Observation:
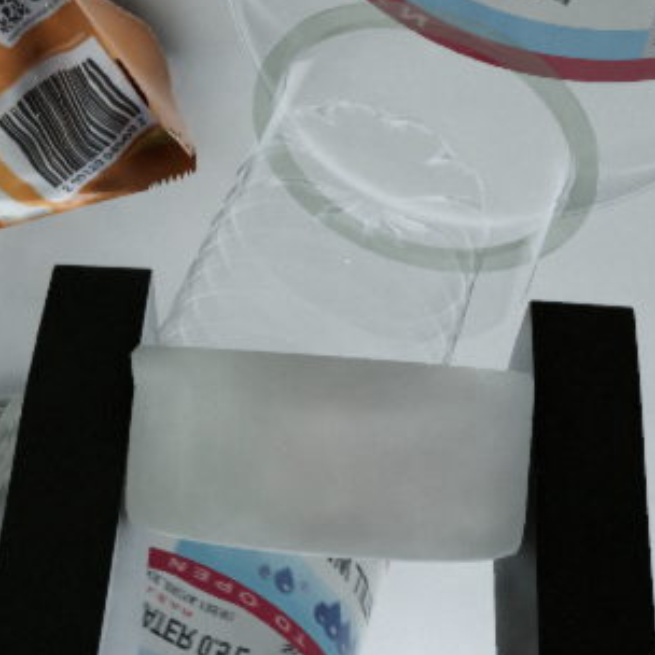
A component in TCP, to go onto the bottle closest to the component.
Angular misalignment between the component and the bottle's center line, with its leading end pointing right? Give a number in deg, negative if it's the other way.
-19
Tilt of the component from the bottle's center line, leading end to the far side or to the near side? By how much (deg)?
35° to the near side
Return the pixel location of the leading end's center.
(328, 360)
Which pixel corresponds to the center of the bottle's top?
(381, 238)
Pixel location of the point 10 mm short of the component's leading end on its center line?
(321, 512)
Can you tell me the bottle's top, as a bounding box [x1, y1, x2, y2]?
[239, 122, 534, 342]
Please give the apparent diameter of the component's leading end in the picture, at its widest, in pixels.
420
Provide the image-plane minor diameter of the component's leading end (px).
12
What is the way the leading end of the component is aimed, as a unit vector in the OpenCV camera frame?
[0.07, -0.97, 0.21]
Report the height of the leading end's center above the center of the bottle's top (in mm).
12.1
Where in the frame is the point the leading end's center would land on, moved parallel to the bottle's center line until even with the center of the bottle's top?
(379, 237)
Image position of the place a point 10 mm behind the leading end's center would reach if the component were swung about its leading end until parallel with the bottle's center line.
(281, 478)
